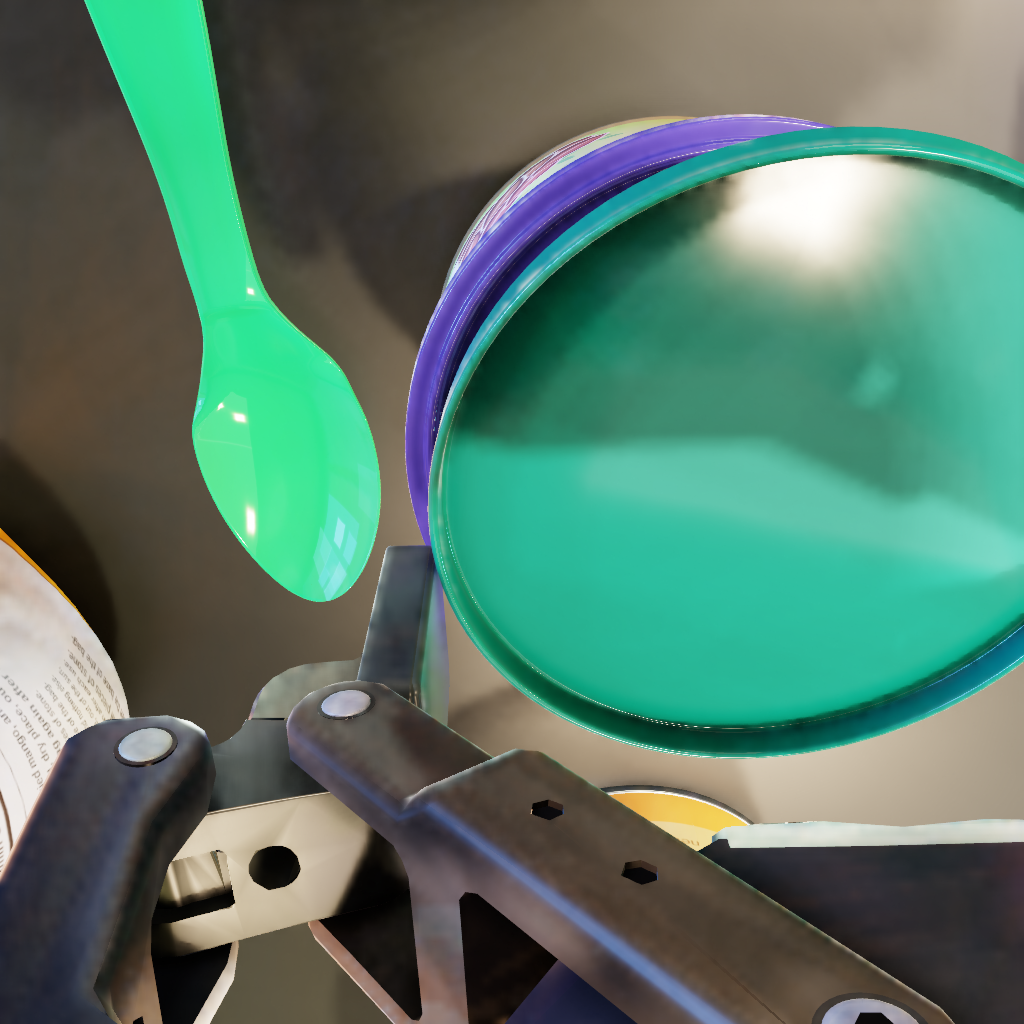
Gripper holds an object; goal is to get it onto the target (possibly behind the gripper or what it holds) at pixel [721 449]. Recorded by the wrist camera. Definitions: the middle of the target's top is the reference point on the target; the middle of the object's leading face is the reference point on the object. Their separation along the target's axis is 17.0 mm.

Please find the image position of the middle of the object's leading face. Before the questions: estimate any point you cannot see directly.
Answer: x=783, y=473

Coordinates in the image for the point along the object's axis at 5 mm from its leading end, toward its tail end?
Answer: x=791, y=496

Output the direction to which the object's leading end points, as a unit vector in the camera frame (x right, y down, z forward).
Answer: [-0.01, -0.58, 0.81]

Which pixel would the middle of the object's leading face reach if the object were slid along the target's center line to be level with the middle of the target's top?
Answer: x=750, y=424

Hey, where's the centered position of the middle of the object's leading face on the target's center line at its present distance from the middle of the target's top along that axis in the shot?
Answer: x=750, y=501

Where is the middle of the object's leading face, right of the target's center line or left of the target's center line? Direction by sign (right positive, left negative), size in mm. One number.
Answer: 3.9

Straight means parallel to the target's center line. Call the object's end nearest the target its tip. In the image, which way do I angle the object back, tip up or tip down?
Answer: Tip down

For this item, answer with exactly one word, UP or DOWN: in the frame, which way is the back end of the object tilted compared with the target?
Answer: DOWN

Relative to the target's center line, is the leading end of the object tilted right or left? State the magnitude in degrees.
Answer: 2.7° right

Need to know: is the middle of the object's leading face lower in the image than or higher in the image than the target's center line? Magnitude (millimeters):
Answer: 3.7 mm higher

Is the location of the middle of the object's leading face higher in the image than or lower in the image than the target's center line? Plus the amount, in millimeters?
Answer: 3.7 mm higher

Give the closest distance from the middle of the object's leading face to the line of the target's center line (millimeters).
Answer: 5.4
